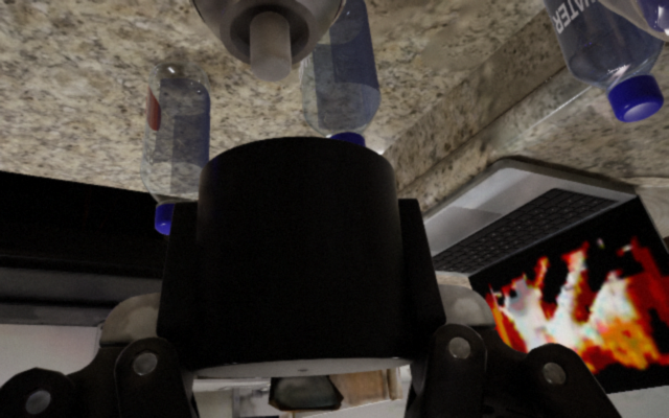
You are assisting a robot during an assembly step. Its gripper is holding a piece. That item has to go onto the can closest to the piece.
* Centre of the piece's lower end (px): x=298, y=184
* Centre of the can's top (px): x=271, y=70
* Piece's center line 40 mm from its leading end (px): x=302, y=337
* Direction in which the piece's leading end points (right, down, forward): [-0.05, -0.93, 0.37]
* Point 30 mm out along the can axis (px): x=275, y=158
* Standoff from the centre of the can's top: 37 mm
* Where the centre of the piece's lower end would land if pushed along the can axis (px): x=291, y=76

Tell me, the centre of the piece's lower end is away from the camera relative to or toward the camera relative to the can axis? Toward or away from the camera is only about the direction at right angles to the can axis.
Away

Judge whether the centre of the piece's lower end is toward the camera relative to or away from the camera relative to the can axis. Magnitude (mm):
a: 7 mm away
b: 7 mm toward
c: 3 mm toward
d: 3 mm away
d

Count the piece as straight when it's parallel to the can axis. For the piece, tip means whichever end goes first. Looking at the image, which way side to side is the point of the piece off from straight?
Right

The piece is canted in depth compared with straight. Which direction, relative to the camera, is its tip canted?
Toward the camera
